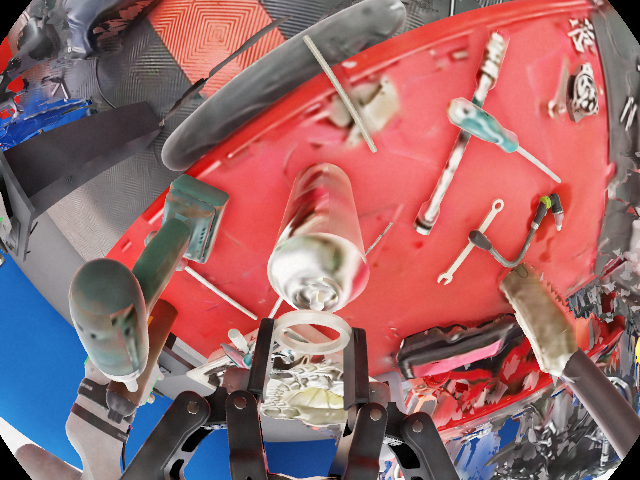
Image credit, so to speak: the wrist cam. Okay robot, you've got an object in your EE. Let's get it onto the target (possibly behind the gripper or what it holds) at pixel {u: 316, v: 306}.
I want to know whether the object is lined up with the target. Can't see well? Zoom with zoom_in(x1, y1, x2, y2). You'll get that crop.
zoom_in(230, 240, 370, 380)
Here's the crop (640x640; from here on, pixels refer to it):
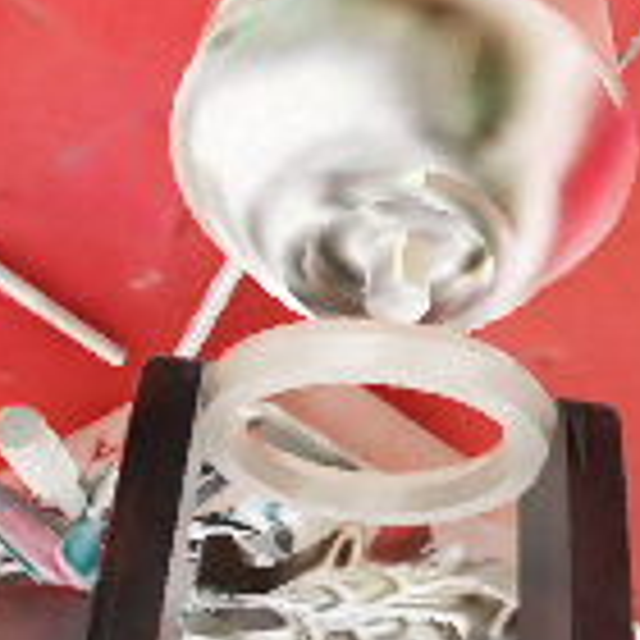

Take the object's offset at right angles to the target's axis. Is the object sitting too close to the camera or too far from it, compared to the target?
Too close

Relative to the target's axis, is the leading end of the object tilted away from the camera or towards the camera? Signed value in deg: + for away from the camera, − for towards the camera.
-7

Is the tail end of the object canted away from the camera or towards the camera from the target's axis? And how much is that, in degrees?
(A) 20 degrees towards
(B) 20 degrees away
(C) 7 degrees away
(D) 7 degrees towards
C

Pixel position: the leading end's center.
(374, 411)

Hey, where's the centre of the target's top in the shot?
(396, 302)

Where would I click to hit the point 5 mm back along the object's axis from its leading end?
(371, 450)

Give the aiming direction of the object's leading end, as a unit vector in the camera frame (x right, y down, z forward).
[0.05, -0.65, 0.76]

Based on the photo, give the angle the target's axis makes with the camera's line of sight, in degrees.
49 degrees

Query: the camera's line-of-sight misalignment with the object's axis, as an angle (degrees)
61 degrees

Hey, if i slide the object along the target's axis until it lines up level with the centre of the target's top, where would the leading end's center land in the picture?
(381, 288)
